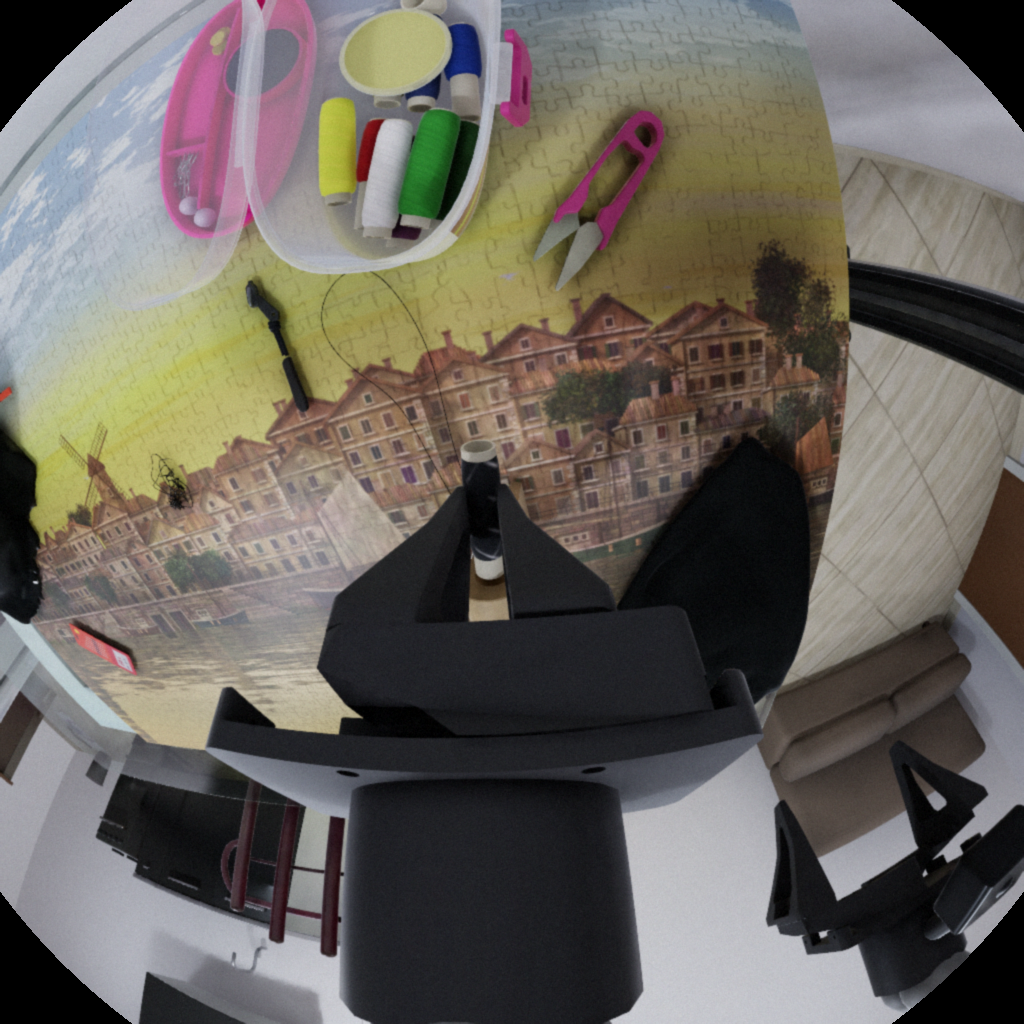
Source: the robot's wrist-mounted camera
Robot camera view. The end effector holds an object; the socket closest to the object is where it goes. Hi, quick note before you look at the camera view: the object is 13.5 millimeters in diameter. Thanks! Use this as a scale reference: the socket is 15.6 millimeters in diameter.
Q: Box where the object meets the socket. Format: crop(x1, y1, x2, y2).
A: crop(410, 470, 570, 630)
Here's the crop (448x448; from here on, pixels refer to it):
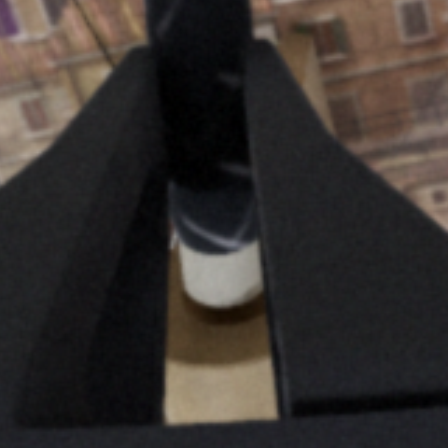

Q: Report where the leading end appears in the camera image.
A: x=225, y=279

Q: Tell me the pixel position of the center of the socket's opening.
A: x=235, y=287

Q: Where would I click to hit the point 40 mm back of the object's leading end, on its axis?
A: x=199, y=25

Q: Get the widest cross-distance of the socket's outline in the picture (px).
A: 110 px

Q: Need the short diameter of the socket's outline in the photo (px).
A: 69 px

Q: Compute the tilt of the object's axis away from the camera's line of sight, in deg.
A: 51°

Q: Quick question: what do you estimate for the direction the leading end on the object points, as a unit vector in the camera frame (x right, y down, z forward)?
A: [0.05, 0.85, 0.53]

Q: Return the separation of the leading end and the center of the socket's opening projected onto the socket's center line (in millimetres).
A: 3.4 mm

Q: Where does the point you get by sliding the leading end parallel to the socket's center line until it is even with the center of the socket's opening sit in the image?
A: x=231, y=297

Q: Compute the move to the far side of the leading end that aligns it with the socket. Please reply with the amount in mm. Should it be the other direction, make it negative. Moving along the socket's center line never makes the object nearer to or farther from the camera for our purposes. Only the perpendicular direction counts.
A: +1.8

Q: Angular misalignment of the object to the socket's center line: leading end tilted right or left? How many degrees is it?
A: left, 9°
